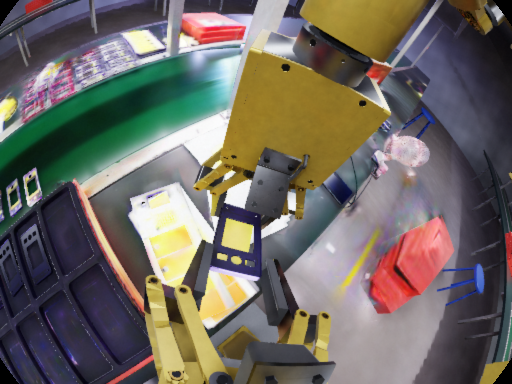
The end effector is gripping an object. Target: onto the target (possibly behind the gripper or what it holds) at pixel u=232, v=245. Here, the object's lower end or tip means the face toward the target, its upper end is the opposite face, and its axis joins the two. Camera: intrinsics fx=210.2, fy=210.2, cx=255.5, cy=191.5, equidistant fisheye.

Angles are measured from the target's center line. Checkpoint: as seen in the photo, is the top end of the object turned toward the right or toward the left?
right

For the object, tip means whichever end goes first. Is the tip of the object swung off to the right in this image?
No.

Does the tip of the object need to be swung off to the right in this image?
Yes.

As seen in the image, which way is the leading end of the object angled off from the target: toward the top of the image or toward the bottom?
bottom

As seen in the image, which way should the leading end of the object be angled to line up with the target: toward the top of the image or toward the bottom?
top

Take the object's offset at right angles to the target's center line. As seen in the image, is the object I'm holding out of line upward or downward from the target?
downward
